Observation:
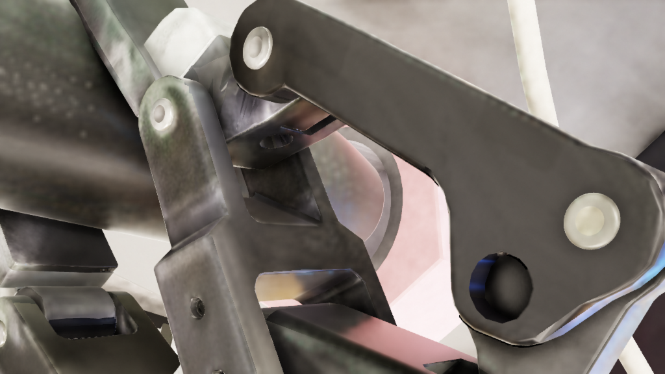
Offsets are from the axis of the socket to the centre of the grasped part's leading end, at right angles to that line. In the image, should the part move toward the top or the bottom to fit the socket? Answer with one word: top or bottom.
bottom

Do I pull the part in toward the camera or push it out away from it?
Push it out away from the camera, 9.8 mm.
